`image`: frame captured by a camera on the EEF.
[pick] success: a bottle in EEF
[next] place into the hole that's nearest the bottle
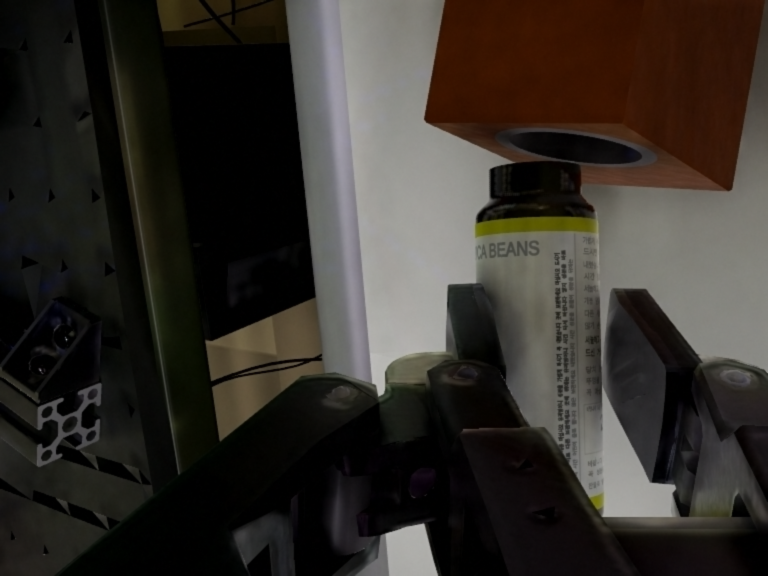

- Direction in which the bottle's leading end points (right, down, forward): [-0.02, -1.00, 0.03]
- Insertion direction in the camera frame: [0.17, -0.98, 0.01]
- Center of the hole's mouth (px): (574, 148)
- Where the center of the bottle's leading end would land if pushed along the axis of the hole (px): (538, 143)
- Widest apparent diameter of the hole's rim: 134 px
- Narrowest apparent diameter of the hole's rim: 27 px
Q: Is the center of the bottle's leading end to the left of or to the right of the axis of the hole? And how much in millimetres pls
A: 7.0 mm left
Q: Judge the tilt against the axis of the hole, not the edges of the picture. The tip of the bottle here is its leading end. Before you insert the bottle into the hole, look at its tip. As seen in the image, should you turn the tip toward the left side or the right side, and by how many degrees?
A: The right side, 11 degrees
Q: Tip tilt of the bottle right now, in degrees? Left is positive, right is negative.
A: +11°
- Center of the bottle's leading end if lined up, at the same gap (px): (569, 174)
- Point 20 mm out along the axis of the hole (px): (557, 247)
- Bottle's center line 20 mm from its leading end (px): (536, 269)
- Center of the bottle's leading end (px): (534, 169)
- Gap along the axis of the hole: 5.2 mm
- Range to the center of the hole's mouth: 17.6 cm
